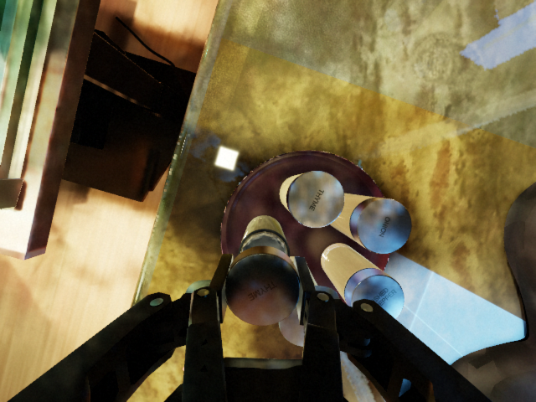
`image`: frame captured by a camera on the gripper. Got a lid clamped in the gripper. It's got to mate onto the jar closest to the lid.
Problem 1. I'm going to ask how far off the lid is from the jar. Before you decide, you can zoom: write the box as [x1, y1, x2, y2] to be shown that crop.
[200, 210, 320, 330]
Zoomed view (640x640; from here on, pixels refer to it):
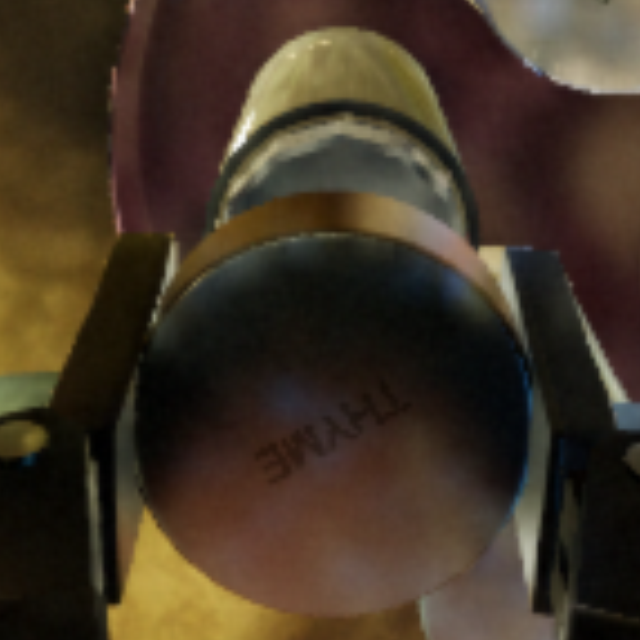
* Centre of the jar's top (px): (342, 262)
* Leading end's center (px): (334, 371)
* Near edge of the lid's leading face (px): (335, 188)
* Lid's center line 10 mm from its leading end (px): (331, 414)
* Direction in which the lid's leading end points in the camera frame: [0.00, -0.10, 0.99]
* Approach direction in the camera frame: [-0.02, -0.08, 1.00]
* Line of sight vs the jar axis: 20 degrees
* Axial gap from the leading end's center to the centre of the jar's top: 35.8 mm
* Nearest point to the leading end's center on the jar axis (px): (342, 371)
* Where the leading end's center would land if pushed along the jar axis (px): (335, 261)
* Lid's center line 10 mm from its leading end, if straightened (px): (333, 413)
